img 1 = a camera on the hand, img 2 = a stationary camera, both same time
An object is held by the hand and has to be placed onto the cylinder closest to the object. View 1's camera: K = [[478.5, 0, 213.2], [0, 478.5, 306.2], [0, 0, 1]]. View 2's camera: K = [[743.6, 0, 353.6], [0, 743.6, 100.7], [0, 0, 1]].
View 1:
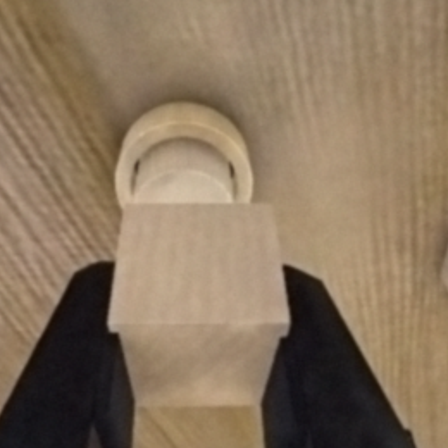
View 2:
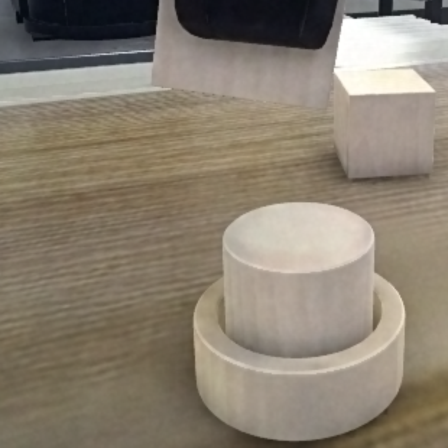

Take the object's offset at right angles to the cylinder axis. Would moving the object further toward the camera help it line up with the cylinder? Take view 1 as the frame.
No

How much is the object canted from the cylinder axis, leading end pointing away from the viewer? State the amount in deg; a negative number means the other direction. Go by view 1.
-9

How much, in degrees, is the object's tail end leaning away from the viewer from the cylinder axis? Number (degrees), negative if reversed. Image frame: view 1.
9
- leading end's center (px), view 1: [199, 254]
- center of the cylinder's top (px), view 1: [183, 218]
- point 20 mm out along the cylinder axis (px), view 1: [182, 261]
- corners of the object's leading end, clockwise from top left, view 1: [123, 202], [273, 202], [258, 296], [138, 297]
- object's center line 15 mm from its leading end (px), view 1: [199, 308]
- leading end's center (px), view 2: [244, 75]
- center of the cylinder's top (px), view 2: [299, 232]
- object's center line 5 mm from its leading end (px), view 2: [248, 49]
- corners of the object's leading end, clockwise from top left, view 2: [175, 45], [319, 67], [327, 111], [150, 86]
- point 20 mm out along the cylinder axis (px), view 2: [298, 134]
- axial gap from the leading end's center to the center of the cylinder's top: 30 mm
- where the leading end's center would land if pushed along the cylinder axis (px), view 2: [248, 224]
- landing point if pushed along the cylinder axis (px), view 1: [197, 186]

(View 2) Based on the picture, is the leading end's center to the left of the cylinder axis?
yes

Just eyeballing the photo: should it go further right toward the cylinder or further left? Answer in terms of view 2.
It should go further right.
